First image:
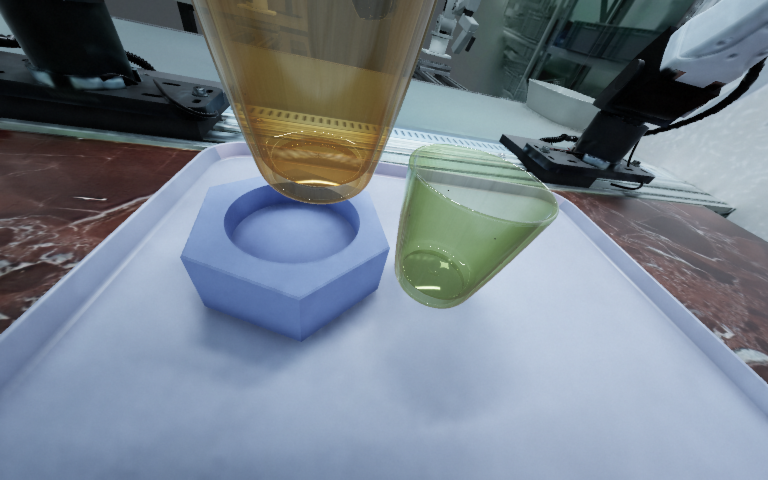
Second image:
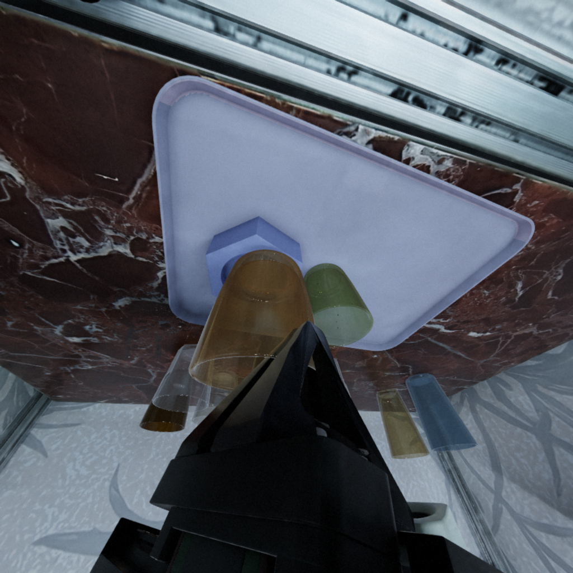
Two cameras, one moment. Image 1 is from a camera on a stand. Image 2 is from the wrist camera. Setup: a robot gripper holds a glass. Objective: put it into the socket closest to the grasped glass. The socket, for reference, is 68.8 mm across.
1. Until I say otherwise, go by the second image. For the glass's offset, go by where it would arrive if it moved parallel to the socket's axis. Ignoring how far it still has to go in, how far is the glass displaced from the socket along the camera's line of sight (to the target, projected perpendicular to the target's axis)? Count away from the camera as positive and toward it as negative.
-24 mm

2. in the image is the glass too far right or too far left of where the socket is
too far right

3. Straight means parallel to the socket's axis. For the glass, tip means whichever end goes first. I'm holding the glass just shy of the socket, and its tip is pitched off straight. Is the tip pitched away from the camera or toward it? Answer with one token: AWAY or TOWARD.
TOWARD

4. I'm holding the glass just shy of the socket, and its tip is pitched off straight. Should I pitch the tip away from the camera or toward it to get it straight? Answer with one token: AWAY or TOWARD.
AWAY
